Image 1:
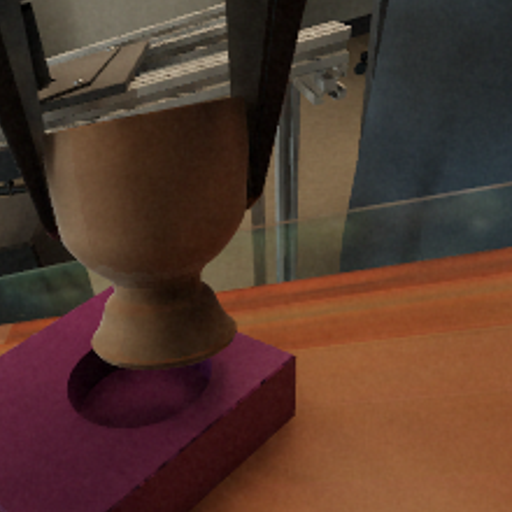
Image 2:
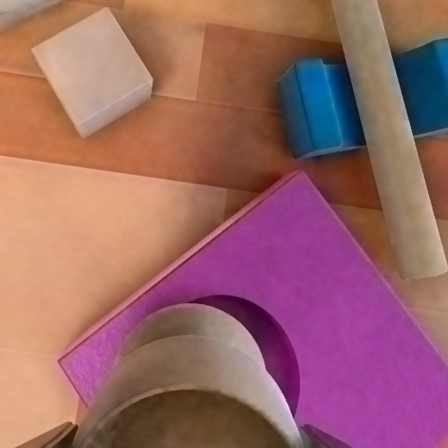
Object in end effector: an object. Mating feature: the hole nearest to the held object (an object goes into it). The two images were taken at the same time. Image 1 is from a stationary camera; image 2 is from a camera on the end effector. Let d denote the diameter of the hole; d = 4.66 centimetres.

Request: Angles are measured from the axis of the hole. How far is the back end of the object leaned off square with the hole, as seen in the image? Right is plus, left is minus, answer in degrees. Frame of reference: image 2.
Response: -5°

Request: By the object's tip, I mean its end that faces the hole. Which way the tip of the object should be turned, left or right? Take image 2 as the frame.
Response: It should be turned to the left.

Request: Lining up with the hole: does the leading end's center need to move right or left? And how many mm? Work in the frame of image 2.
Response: Right, 10 mm

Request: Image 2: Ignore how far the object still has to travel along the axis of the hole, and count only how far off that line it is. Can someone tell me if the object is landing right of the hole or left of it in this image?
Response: It's landing left of it.

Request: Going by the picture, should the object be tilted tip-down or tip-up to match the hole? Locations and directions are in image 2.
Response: tip-down

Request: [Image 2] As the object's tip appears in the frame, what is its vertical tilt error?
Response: Tip tilted up

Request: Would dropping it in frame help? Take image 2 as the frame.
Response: Yes

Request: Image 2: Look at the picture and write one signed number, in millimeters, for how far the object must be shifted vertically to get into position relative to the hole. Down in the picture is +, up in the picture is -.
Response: +3 mm
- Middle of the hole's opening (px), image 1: [136, 373]
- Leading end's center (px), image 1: [162, 338]
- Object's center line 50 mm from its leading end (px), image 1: [142, 150]
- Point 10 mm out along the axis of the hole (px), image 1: [130, 349]
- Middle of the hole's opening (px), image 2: [220, 381]
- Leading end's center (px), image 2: [189, 379]
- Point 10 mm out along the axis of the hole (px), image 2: [225, 388]
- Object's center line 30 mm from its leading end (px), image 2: [188, 439]
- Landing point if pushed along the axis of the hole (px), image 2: [185, 370]
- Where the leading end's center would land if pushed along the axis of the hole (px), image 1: [170, 373]
